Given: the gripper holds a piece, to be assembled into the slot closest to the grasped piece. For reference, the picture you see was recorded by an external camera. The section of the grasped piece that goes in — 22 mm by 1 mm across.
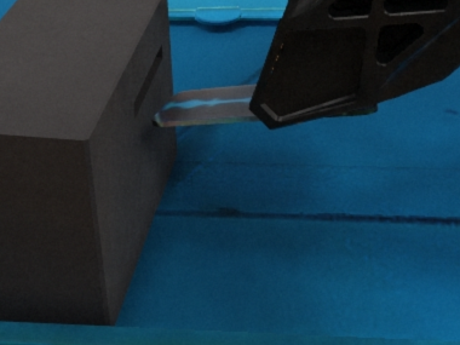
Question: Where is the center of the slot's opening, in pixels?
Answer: (149, 79)
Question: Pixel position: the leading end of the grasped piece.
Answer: (162, 108)
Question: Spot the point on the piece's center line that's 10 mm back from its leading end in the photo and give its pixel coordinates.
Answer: (212, 104)
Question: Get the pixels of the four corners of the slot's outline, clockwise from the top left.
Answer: (161, 43), (162, 57), (134, 119), (133, 104)
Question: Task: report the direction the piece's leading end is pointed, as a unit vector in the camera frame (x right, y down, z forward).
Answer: [-0.94, 0.09, 0.33]
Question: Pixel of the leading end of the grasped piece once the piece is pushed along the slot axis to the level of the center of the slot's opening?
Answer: (147, 107)
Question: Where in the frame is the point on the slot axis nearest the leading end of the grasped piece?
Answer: (164, 80)
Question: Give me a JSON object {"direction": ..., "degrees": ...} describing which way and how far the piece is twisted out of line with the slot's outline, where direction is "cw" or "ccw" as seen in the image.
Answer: {"direction": "cw", "degrees": 13.5}
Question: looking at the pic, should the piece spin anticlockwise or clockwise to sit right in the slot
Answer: anticlockwise
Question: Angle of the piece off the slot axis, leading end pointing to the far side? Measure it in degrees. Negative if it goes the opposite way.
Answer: 6.2
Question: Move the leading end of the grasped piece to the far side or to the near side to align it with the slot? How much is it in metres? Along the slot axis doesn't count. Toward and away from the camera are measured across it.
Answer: Far side, 0.0001 m
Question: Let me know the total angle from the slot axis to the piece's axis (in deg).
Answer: 9.6°
